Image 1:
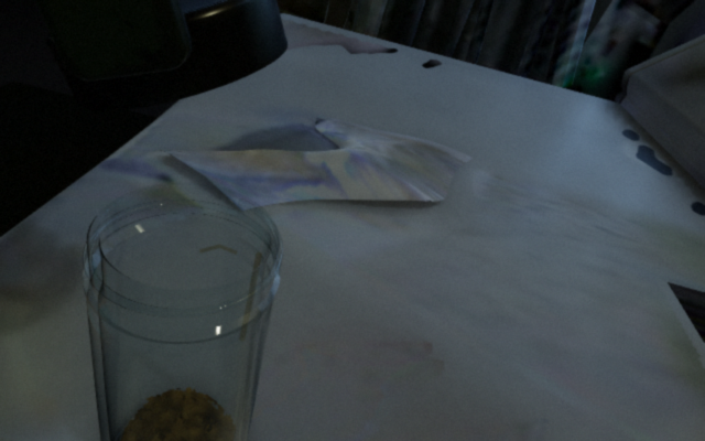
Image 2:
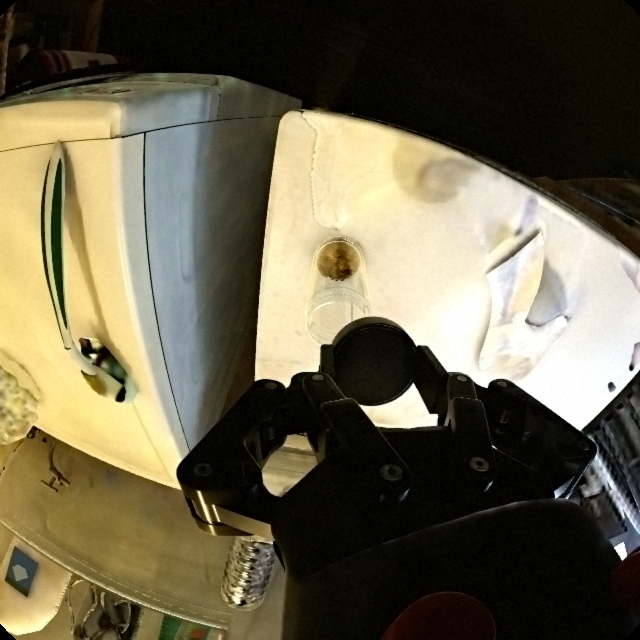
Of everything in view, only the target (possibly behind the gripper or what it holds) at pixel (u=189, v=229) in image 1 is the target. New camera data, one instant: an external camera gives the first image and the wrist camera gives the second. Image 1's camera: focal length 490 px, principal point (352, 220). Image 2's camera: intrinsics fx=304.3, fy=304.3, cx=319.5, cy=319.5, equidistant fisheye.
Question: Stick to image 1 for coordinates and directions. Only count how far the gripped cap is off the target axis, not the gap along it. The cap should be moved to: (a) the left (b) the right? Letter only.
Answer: b

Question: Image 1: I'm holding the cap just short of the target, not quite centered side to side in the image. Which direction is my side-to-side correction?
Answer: Rightward.

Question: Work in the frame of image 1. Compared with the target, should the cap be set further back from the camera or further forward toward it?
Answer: Further forward

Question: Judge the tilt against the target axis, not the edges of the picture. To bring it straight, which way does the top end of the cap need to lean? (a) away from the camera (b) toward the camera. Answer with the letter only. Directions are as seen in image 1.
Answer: b

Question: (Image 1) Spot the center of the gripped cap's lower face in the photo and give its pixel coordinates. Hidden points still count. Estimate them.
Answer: (186, 68)

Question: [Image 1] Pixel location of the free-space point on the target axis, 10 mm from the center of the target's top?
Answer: (190, 196)

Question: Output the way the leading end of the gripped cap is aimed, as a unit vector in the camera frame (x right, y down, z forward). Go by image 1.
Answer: [0.18, 0.81, 0.55]

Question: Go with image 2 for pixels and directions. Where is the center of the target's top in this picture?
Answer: (337, 327)

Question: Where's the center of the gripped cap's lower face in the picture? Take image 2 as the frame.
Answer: (371, 357)

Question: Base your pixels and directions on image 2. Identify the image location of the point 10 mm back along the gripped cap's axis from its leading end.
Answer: (374, 364)

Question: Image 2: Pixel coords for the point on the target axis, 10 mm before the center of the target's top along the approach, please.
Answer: (337, 337)

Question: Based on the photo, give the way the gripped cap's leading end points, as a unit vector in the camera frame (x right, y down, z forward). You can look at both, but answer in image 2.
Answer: [0.01, -0.27, 0.96]

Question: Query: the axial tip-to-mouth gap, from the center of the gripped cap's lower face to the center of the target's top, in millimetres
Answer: 32.4 mm

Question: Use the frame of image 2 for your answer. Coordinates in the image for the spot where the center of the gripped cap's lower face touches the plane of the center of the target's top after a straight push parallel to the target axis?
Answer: (368, 322)

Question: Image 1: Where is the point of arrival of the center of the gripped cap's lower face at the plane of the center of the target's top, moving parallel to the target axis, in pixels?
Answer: (183, 182)

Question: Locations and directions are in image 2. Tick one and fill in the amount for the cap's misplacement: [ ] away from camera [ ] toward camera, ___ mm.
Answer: Toward camera, 3.4 mm

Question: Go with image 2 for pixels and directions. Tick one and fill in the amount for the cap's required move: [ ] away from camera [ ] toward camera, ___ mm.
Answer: Away from camera, 3.4 mm
